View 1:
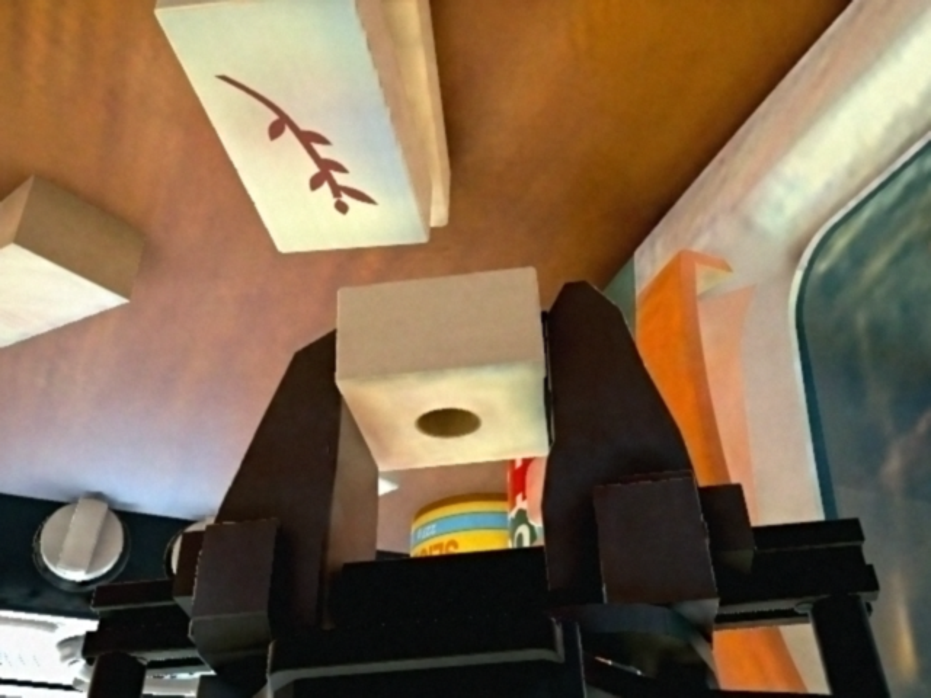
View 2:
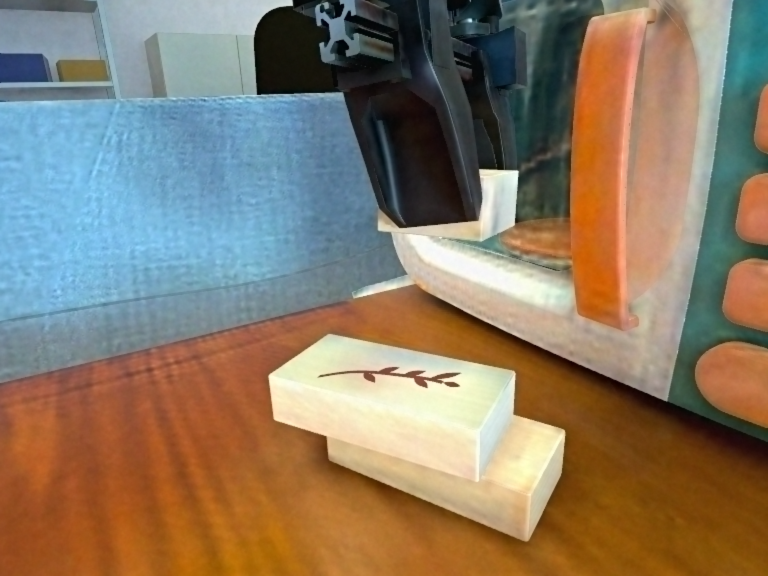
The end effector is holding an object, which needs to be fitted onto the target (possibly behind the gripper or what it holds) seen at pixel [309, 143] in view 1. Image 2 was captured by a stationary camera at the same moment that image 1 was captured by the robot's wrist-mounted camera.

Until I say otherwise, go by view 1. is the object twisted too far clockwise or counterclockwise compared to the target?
clockwise
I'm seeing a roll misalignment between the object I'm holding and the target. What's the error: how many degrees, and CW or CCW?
1.5° CW
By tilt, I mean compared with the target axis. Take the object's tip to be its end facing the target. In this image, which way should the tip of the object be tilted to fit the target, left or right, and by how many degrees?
Right, 4.1 degrees
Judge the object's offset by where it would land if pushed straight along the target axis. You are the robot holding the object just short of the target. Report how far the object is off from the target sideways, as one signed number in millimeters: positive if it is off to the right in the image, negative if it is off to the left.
+25.6 mm
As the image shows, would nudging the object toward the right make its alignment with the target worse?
Yes
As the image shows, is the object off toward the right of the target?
Yes
